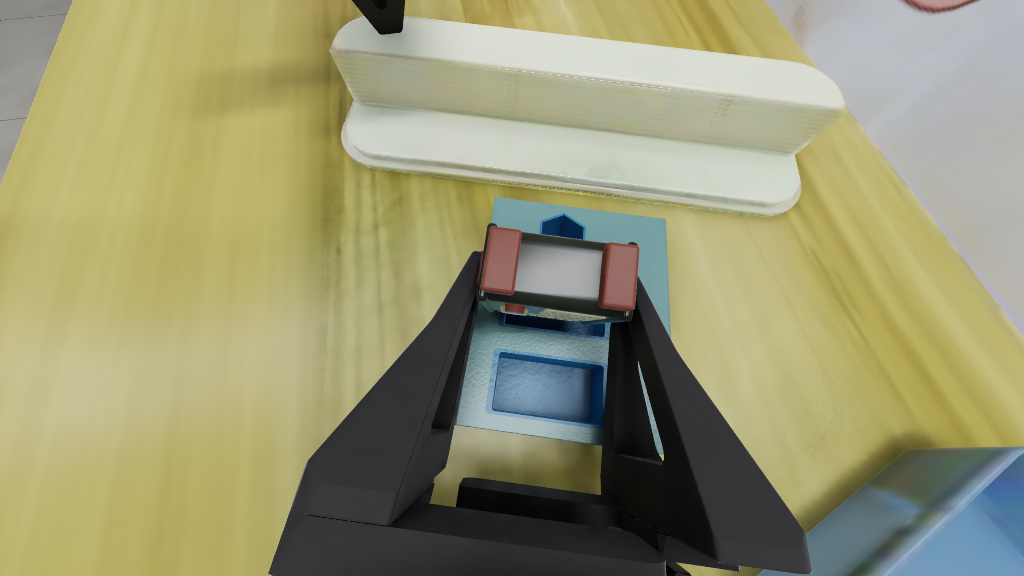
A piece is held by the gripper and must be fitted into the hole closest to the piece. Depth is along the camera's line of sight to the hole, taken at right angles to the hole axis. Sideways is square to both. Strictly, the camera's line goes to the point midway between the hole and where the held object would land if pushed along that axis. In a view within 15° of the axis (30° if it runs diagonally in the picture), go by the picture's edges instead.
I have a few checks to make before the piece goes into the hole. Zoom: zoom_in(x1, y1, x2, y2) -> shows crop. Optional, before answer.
zoom_in(400, 130, 640, 370)
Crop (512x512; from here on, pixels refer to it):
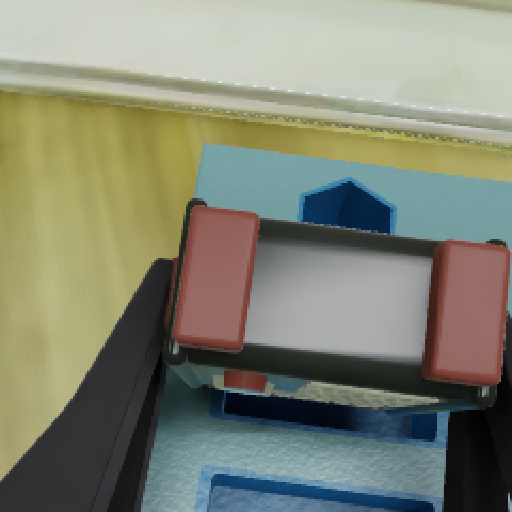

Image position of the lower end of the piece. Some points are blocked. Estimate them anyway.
(298, 348)

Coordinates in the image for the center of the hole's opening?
(333, 373)

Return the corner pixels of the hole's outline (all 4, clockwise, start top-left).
(236, 307), (439, 335), (436, 442), (221, 413)

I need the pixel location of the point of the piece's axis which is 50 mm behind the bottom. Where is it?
(330, 310)

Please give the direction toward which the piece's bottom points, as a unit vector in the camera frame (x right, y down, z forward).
[-0.01, 0.14, 0.99]

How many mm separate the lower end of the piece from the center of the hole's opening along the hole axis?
2.4 mm

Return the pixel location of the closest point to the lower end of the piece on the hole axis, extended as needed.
(335, 370)

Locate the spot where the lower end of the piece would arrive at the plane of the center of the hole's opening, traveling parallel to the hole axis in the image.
(297, 351)

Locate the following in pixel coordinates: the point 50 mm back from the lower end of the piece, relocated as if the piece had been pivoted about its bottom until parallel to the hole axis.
(333, 249)

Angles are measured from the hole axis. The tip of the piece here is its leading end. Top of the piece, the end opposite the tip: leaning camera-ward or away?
Camera-ward

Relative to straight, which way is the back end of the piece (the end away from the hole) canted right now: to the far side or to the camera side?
Camera side

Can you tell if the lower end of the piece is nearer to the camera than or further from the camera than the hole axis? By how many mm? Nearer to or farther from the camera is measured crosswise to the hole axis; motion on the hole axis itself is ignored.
Further, 1.2 mm

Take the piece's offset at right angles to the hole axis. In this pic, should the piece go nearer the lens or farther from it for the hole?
Nearer

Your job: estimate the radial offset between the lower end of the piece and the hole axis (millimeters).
9.9 mm
